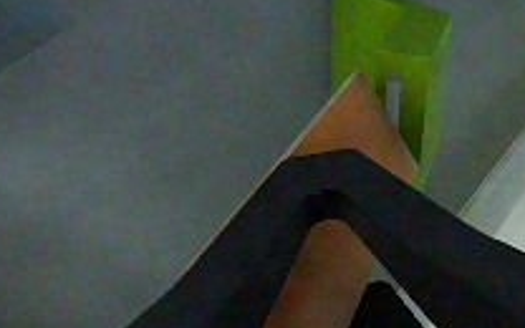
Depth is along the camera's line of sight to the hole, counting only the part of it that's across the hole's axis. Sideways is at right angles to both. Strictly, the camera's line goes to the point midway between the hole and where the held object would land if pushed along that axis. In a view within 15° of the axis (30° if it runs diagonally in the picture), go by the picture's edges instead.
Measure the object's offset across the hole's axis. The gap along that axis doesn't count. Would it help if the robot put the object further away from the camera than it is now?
Yes
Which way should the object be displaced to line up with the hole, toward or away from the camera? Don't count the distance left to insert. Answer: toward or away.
away
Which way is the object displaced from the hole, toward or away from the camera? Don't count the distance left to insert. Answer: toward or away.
toward
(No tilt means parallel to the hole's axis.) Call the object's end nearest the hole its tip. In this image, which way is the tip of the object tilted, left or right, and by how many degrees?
Right, 2 degrees
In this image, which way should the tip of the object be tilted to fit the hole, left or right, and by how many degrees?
Left, 2 degrees
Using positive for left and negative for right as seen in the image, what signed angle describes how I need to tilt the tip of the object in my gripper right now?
2°
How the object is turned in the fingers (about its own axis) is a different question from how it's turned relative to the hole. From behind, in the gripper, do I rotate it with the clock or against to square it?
with
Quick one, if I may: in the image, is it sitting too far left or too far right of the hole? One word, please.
left
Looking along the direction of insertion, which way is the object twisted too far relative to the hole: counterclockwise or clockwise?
counterclockwise
